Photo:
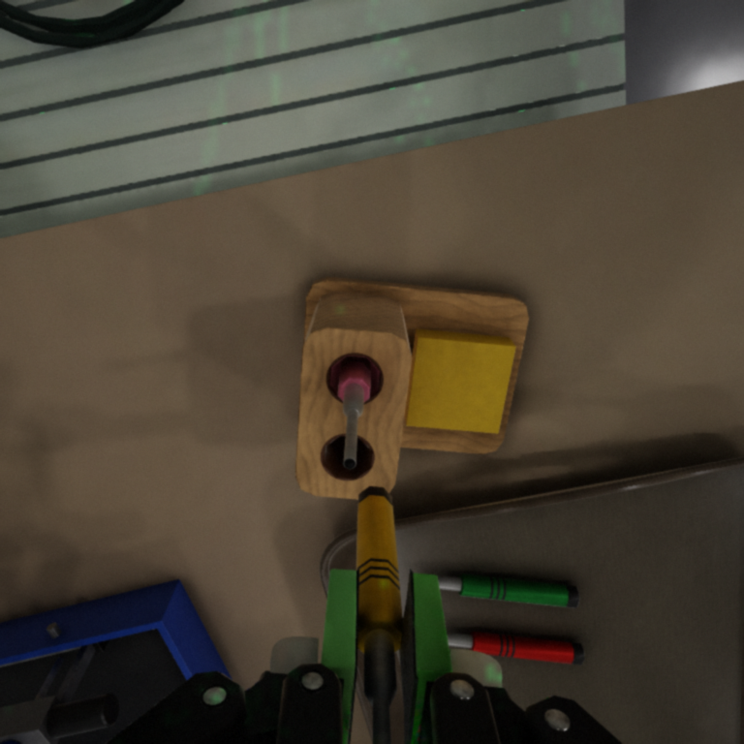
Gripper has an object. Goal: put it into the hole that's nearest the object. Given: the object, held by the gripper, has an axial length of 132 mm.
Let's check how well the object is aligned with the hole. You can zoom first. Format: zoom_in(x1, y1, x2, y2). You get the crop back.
zoom_in(240, 430, 440, 630)
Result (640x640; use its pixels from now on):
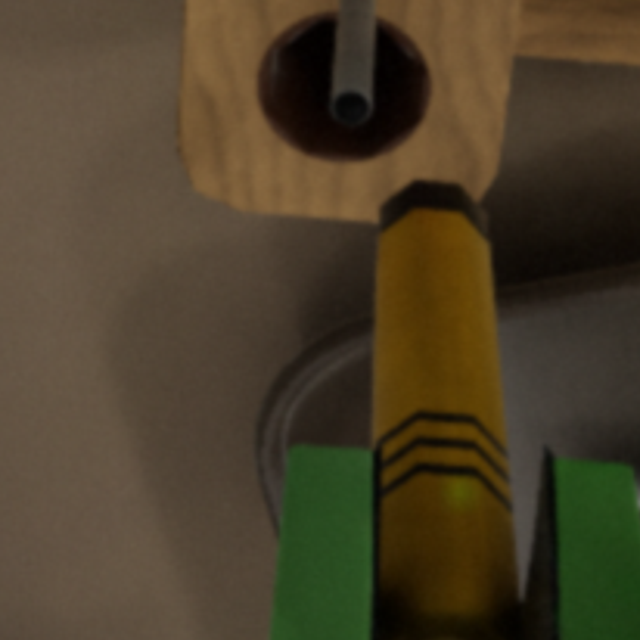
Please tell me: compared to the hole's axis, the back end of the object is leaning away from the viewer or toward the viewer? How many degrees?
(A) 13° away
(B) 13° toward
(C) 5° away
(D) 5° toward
D
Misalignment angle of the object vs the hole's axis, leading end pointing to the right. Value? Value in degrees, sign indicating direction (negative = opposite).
0
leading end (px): [431, 224]
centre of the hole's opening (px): [343, 87]
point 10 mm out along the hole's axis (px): [341, 125]
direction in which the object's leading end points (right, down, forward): [-0.01, -0.29, 0.96]
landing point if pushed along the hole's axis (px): [429, 86]
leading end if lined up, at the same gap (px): [334, 226]
